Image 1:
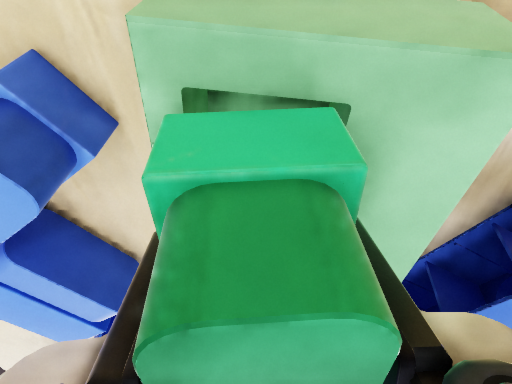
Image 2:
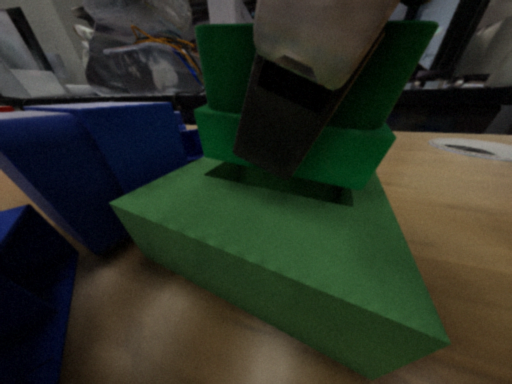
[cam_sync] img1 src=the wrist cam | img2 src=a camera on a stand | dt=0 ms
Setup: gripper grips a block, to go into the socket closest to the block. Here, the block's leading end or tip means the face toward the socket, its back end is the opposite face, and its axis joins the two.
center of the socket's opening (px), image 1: [255, 209]
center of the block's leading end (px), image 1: [254, 233]
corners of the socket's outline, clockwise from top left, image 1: [180, 86], [352, 104], [300, 281], [199, 269]
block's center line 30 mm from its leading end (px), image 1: [263, 363]
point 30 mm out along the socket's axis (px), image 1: [241, 319]
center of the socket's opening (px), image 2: [277, 172]
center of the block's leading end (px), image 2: [282, 153]
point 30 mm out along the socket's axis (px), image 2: [281, 102]
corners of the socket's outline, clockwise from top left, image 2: [202, 175], [237, 153], [349, 169], [353, 207]
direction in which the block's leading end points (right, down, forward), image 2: [-0.02, 0.73, 0.68]
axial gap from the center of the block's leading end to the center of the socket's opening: 9.8 mm
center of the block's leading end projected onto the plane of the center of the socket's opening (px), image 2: [280, 173]
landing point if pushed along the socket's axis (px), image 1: [257, 204]
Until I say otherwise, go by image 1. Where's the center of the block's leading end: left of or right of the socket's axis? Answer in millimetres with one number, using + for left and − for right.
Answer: -0.3
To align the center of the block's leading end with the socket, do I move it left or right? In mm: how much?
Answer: left, 0.3 mm
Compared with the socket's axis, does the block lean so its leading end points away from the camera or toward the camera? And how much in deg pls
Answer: away, 6°
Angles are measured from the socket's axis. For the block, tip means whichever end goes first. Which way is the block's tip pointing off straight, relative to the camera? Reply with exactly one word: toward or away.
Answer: away
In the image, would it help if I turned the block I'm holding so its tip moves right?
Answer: Yes
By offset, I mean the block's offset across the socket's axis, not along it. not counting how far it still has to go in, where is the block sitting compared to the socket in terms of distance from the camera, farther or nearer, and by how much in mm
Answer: nearer, 2.0 mm
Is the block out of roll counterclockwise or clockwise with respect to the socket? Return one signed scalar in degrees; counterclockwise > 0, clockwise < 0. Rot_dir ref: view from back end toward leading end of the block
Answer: 5
